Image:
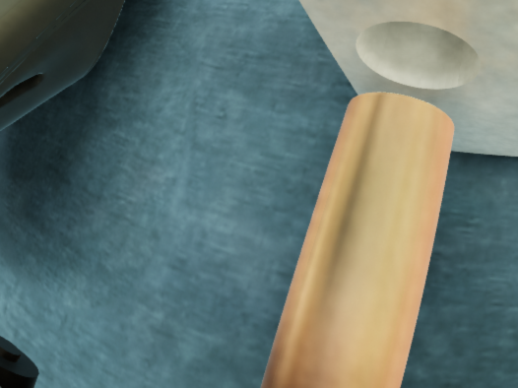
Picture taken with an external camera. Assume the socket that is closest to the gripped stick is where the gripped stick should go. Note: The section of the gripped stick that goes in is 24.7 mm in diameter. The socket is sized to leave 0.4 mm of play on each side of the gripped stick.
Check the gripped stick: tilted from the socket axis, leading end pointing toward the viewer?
No

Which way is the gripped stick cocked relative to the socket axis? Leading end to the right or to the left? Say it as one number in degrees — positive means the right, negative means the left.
1

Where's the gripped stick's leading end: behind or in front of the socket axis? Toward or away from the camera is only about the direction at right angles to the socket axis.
Behind

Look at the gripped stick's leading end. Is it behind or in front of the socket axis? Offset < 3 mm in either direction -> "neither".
Behind
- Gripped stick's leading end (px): [401, 117]
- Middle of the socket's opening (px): [417, 59]
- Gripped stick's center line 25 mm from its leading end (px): [374, 224]
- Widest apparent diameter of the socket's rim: 127 px
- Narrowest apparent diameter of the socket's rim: 63 px
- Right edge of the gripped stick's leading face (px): [453, 129]
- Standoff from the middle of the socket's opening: 7.2 mm
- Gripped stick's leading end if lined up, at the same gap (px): [410, 90]
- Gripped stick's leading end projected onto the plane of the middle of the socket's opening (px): [407, 89]
